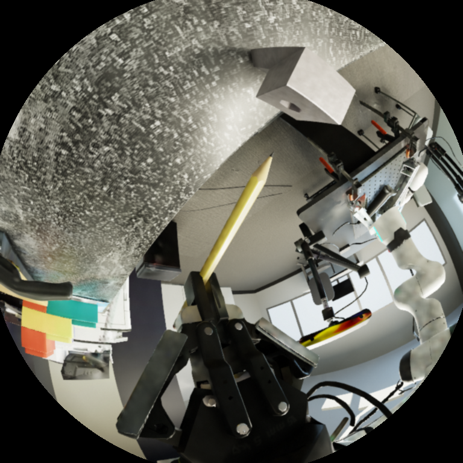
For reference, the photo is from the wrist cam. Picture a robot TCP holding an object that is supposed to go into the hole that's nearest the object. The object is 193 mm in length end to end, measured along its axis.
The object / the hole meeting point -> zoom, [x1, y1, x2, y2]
[220, 80, 350, 210]
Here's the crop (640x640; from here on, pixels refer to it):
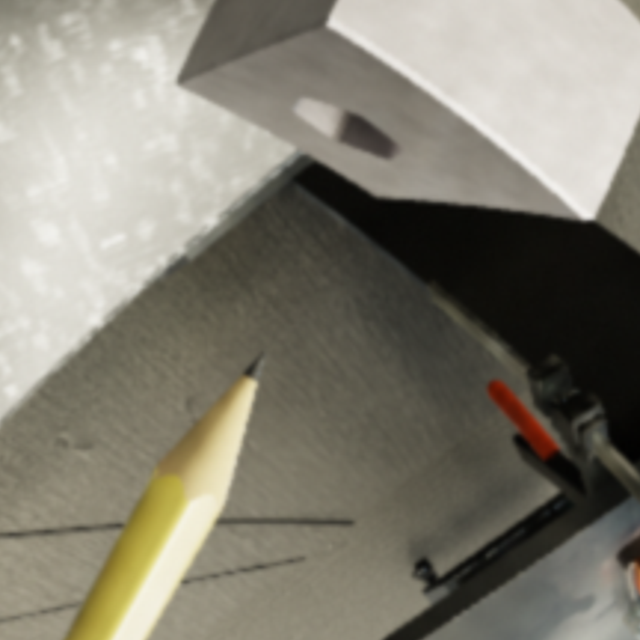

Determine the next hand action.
Tilt the object's rear end 3° right, pivoting on its leading end. Shift the object 2 mm left. Then slide it straight in.

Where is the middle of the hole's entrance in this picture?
(347, 129)

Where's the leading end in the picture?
(264, 352)

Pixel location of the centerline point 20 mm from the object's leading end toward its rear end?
(167, 523)

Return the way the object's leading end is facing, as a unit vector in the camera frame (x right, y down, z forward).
[0.43, -0.76, -0.48]

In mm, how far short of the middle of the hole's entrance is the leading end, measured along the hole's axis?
24 mm

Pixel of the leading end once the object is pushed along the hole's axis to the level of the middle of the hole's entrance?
(367, 139)
